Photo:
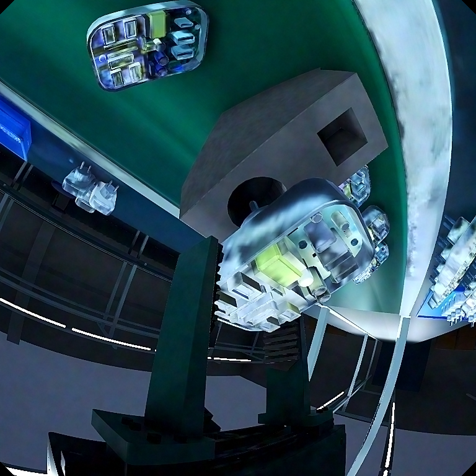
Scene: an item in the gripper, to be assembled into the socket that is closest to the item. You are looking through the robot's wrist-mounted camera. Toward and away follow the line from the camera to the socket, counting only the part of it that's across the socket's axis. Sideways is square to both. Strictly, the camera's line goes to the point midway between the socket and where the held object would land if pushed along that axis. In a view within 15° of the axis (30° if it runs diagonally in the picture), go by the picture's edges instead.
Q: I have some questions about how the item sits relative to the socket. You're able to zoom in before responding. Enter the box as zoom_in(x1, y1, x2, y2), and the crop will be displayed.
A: zoom_in(170, 140, 380, 350)
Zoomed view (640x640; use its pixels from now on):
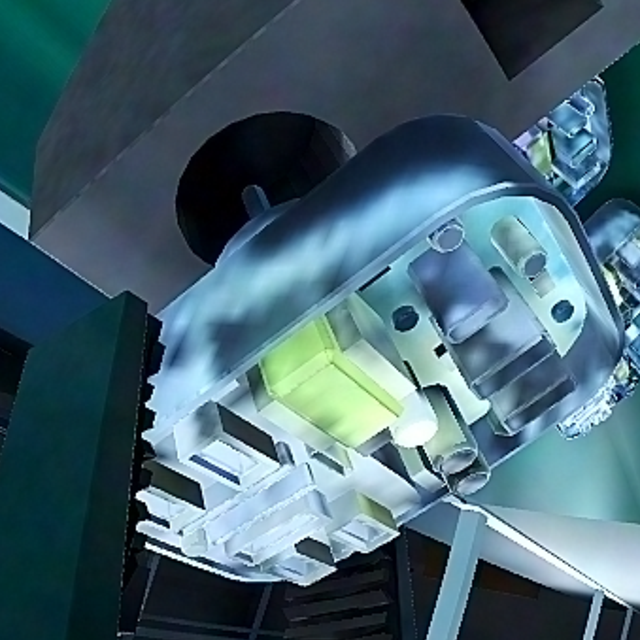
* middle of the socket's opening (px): (271, 199)
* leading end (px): (278, 217)
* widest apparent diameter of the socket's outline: 192 px
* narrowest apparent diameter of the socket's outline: 157 px
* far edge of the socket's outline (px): (300, 266)
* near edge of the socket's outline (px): (235, 120)
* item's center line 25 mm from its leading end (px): (313, 293)
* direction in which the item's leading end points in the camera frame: [-0.17, -0.64, 0.75]
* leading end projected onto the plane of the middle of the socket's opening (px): (277, 214)
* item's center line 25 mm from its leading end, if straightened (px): (312, 293)

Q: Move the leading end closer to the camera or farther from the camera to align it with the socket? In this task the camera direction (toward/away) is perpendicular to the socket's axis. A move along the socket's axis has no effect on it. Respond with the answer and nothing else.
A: closer

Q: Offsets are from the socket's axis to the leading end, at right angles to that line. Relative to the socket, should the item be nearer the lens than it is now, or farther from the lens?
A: Nearer

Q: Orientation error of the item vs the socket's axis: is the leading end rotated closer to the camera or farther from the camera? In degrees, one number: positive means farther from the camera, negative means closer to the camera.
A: 0
